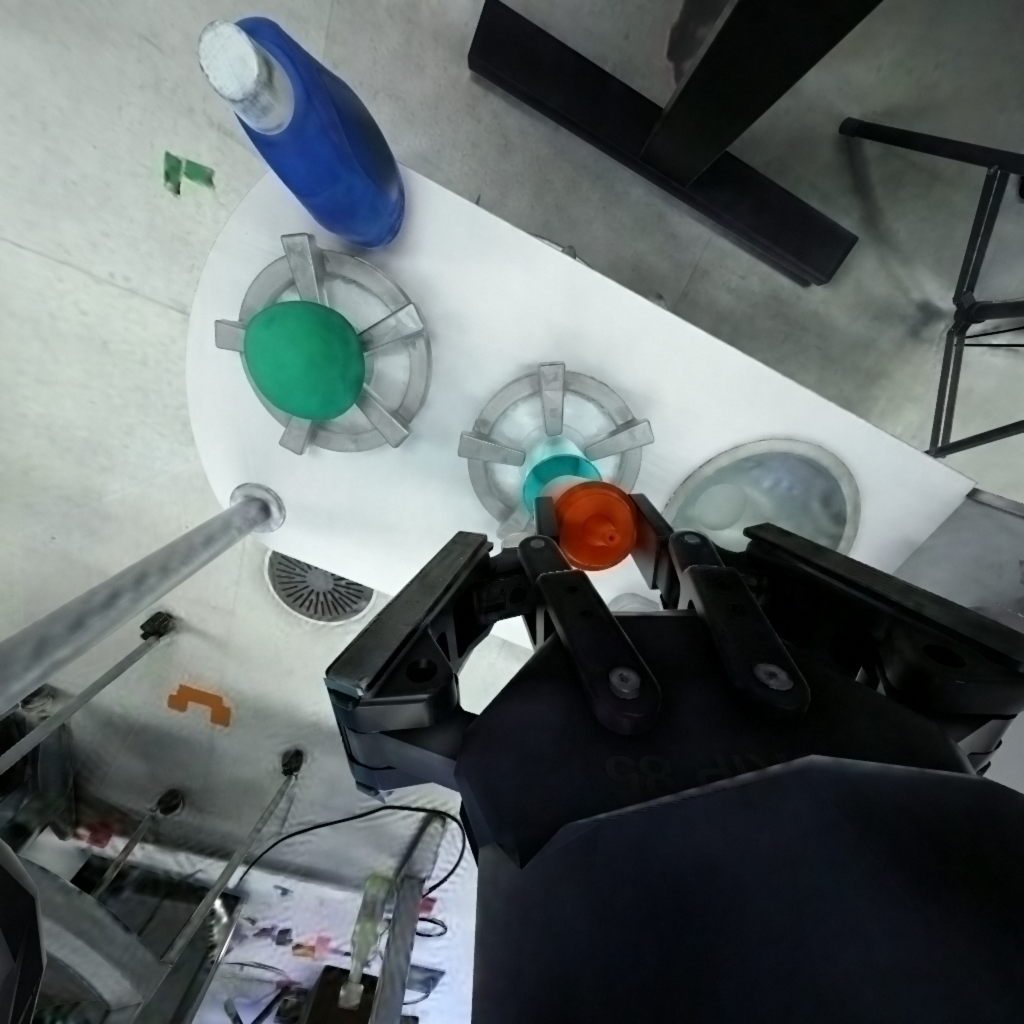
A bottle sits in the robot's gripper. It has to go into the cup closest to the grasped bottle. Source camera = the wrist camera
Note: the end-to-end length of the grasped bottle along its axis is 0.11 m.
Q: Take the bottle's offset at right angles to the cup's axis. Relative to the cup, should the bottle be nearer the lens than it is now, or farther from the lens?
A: Nearer

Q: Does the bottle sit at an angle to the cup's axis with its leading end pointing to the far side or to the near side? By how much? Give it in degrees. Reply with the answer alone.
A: far side, 13 degrees

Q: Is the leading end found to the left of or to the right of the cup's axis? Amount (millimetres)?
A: right, 0.6 mm

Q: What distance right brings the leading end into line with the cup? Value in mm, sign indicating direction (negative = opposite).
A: -0.6

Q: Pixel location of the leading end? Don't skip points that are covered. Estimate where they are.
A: [567, 504]

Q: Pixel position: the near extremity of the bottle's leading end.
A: [559, 476]

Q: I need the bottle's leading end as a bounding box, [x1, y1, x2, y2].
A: [538, 475, 597, 533]

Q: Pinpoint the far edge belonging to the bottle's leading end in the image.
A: [575, 532]

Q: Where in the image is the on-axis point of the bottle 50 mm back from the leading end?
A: [577, 521]

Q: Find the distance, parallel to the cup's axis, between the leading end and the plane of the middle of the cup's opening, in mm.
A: 4.7 mm

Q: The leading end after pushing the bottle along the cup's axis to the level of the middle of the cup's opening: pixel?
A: [566, 501]

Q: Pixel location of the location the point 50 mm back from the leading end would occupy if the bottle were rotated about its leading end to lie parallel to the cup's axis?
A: [578, 544]
